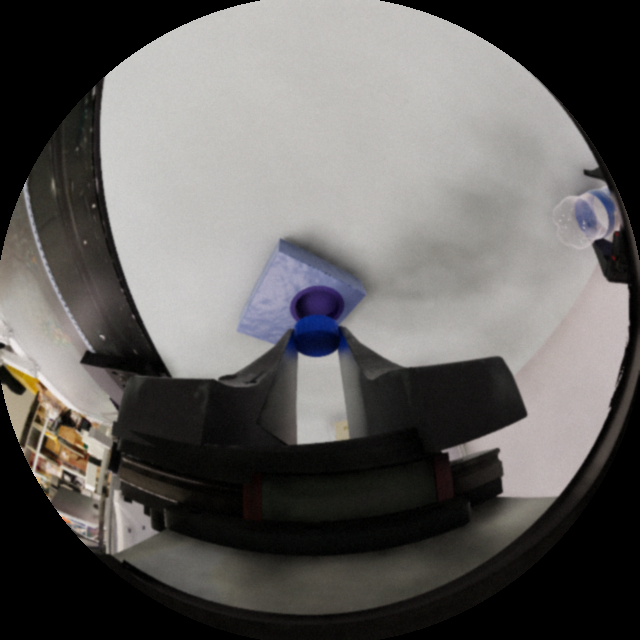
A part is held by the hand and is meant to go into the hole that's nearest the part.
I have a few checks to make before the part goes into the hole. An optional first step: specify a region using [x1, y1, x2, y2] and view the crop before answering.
[270, 250, 370, 350]
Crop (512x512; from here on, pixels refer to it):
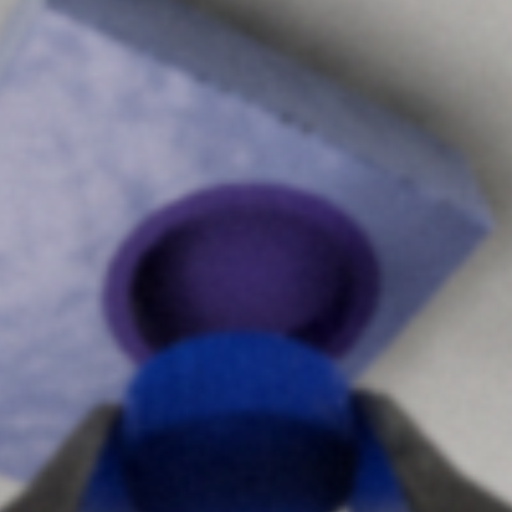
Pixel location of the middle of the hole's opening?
[242, 297]
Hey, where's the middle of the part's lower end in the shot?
[238, 411]
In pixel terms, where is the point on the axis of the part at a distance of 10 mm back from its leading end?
[240, 472]
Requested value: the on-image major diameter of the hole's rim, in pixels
228 px
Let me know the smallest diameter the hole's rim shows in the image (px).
173 px
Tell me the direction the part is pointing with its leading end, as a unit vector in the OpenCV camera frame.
[-0.04, -0.73, 0.68]
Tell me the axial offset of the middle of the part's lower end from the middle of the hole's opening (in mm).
22.6 mm
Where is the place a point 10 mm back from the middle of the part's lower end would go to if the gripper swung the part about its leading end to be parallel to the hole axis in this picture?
[245, 468]
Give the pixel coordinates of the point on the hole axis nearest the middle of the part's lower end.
[258, 408]
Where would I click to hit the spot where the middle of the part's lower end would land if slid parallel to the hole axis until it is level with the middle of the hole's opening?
[224, 300]
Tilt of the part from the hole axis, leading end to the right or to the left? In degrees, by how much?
right, 4°
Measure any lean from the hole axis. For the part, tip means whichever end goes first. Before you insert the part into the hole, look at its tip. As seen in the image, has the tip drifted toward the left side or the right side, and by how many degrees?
The right side, 4 degrees
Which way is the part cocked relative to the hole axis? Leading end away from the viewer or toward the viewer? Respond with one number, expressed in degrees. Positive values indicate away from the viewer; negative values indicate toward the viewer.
-4
